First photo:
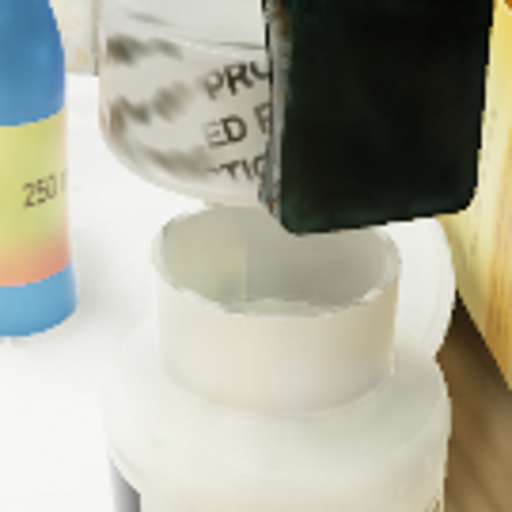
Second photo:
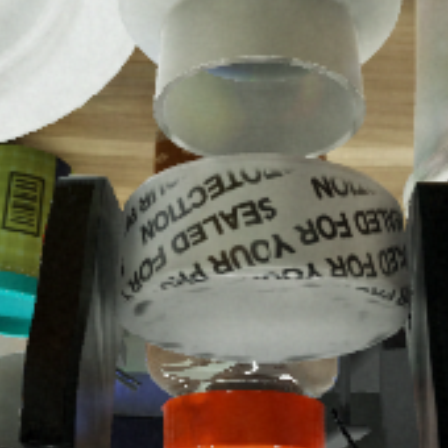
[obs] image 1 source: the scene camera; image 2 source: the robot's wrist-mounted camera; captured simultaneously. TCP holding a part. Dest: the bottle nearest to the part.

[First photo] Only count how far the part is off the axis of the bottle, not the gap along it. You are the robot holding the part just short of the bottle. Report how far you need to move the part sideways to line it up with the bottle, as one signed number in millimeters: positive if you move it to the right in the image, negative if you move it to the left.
+2 mm
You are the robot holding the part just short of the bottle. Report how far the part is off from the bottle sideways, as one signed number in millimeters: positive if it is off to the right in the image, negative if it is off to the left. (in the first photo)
-2 mm
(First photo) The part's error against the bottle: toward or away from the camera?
Toward
